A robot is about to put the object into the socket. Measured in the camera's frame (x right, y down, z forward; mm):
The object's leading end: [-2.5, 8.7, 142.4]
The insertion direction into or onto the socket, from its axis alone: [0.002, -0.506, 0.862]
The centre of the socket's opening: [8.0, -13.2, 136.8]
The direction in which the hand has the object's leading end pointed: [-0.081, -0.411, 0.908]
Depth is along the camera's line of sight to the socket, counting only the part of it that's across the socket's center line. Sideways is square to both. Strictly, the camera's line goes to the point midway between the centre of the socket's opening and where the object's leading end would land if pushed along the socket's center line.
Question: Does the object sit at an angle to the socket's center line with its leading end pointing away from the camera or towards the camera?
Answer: away

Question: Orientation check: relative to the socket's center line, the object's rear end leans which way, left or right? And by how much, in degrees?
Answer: 5° right

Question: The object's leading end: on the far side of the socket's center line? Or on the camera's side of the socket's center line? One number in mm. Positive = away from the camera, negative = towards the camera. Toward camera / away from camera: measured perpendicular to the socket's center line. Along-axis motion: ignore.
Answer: 21.3

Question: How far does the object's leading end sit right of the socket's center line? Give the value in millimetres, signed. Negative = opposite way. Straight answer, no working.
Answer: -11.2
